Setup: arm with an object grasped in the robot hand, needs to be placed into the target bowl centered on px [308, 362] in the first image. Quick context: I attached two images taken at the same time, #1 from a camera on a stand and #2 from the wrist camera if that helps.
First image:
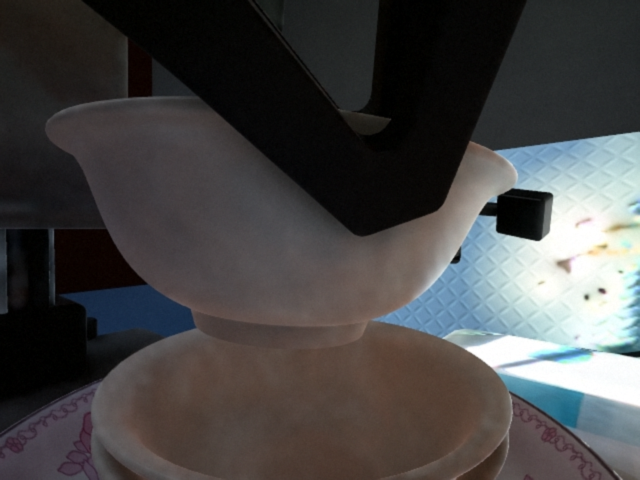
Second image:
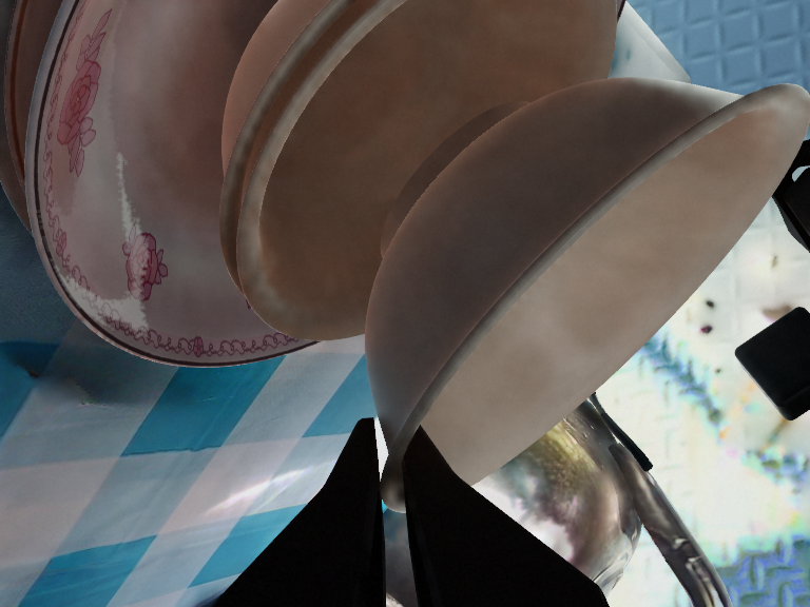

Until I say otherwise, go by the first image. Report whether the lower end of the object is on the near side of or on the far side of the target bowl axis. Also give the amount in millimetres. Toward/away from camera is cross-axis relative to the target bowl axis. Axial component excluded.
near side, 7 mm

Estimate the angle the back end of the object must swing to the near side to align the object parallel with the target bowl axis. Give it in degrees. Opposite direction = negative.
1

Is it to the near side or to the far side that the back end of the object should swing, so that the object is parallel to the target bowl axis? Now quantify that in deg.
near side, 1°

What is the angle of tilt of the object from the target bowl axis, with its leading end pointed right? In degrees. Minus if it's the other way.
-4

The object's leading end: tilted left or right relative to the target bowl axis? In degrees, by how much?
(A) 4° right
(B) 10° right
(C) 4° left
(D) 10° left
C
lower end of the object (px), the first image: [281, 322]
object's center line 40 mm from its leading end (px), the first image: [292, 186]
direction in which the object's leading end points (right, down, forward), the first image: [-0.09, 1.00, 0.01]
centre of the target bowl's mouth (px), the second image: [441, 167]
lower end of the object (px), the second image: [464, 190]
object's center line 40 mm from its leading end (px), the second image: [591, 312]
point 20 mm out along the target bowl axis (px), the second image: [497, 216]
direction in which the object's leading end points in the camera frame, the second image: [-0.63, -0.68, 0.37]
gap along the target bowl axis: 15 mm
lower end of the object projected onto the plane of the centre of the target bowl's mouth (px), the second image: [422, 153]
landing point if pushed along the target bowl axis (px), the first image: [280, 372]

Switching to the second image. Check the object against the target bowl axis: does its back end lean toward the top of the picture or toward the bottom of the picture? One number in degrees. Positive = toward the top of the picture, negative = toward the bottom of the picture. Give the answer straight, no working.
-2

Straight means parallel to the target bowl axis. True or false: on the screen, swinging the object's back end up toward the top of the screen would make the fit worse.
False
